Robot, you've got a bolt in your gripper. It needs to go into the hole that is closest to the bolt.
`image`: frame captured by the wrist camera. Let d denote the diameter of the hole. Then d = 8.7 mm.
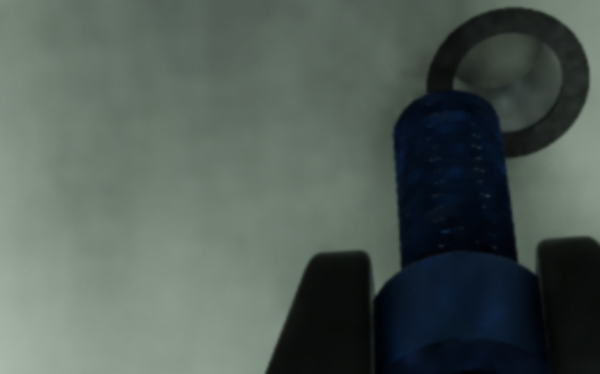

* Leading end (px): (446, 128)
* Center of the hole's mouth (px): (508, 85)
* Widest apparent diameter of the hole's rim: 112 px
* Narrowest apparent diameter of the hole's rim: 100 px
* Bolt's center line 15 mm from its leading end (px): (455, 260)
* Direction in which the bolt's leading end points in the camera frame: [0.05, -0.68, 0.73]
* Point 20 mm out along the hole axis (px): (548, 194)
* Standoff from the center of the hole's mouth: 6 mm
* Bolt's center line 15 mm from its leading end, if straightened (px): (470, 215)
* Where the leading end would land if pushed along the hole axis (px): (438, 97)

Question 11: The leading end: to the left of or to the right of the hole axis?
Left

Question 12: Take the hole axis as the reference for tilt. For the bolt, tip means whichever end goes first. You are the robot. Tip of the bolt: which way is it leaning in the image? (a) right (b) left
a

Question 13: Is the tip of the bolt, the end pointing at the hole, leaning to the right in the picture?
Yes

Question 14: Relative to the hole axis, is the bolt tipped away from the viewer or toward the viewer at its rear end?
Away

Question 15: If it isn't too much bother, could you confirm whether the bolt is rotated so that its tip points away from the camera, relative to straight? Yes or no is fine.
No
